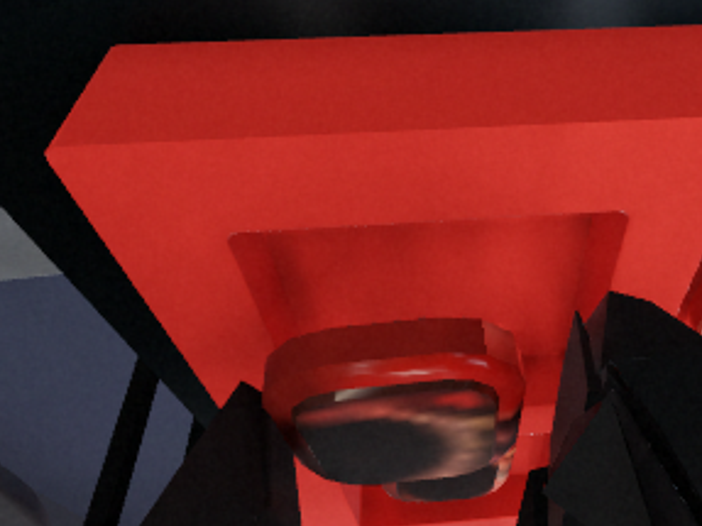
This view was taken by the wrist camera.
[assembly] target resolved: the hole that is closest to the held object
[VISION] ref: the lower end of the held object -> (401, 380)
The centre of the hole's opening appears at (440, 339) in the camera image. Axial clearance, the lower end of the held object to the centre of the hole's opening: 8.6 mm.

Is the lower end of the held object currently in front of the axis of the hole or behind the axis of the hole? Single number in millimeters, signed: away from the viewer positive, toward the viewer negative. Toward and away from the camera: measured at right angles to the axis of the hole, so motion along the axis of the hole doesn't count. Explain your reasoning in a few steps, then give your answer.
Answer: Leading end at (401, 380), hole at (440, 339)
Gap along the axis ≈ 8.6 mm
Pushed straight in, it lands at (399, 331)
Its miss has a component of 11.2 px toward the viewer
Scale that way ≈ 3.64 px/mm
Offset = 11.2 / 3.64 = 3.1 mm
Answer: -3.1

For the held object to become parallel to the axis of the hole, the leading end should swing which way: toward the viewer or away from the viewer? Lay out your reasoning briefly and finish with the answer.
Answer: If it were straight, the held object would be seen about 60° from end-on
It's seen about 64° from end-on
Its back end leans 64 - 60 = 4° away from the viewer, so its leading end points toward the viewer
Answer: Away

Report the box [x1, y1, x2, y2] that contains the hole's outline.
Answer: [223, 204, 638, 428]

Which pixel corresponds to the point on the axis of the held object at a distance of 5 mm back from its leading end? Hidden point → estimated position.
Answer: (402, 412)

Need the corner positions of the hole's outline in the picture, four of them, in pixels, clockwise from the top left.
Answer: (223, 236), (638, 204), (577, 403), (309, 428)

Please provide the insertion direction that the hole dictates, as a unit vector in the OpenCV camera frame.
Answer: [-0.09, -0.74, 0.67]

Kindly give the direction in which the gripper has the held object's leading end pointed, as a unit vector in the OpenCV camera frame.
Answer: [-0.10, -0.79, 0.61]

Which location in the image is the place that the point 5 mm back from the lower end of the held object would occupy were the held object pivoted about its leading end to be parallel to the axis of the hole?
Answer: (402, 411)
